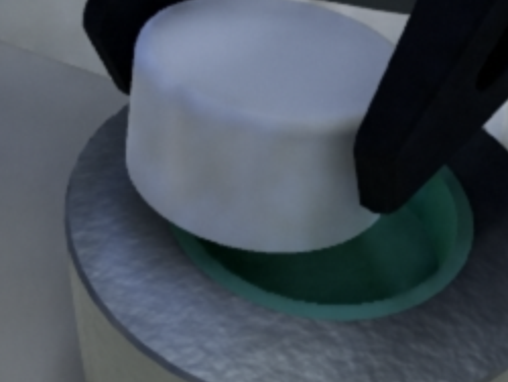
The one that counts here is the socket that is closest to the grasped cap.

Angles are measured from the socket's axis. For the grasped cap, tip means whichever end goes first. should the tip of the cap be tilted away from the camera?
yes
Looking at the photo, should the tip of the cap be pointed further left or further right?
It should be pointed further right.
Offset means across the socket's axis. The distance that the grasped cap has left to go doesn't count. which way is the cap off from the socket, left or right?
left
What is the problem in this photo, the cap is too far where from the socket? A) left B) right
A
